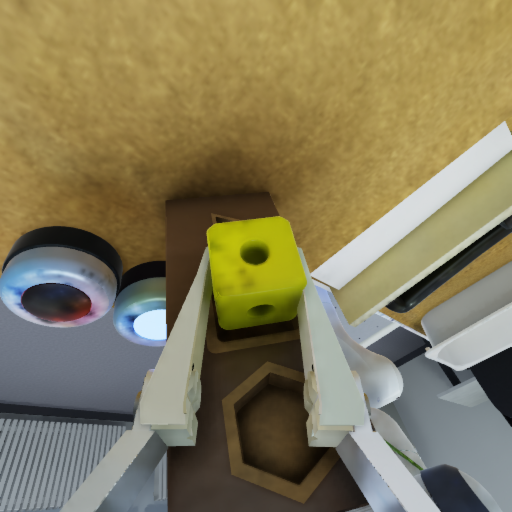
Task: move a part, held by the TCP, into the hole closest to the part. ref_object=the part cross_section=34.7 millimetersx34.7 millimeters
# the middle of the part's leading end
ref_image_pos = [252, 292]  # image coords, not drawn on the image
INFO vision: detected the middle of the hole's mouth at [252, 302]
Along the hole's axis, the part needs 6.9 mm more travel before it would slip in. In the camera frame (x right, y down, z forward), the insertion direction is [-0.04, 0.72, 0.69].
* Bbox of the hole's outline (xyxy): [208, 269, 301, 343]
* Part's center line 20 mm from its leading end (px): [253, 271]
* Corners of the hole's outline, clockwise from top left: [208, 278], [279, 269], [301, 328], [217, 343]
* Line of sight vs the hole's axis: 38°
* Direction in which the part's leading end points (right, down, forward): [-0.03, 0.55, 0.83]
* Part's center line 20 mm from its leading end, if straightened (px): [253, 262]
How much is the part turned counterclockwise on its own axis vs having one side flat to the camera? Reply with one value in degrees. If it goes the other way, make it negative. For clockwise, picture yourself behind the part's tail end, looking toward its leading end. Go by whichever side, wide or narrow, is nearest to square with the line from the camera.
13
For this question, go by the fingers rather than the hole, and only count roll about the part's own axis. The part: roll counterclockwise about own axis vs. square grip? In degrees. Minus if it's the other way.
10
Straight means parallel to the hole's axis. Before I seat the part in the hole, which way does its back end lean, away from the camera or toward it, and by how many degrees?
Toward the camera, by 13 degrees.
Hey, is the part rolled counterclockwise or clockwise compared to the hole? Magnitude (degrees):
1° clockwise
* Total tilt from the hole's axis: 13°
